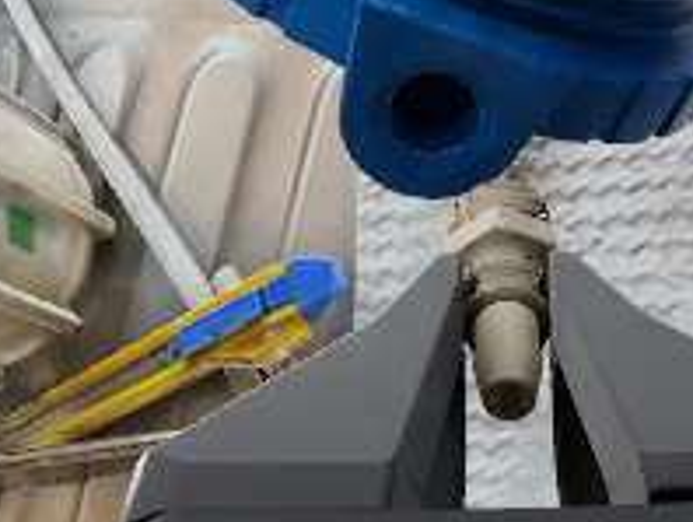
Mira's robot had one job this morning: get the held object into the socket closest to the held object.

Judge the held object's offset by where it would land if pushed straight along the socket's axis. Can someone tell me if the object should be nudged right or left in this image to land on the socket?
It should be nudged left.
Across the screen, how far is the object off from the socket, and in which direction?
8.9 mm to the right
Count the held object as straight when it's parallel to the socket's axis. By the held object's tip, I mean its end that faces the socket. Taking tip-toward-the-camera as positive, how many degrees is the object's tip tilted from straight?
-7.5 degrees
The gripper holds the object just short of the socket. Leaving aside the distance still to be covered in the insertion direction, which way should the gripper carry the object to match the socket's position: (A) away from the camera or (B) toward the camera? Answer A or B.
B
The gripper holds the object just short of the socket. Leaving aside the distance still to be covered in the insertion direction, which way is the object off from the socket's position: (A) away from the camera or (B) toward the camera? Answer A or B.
A
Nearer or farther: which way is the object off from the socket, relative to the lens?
Farther
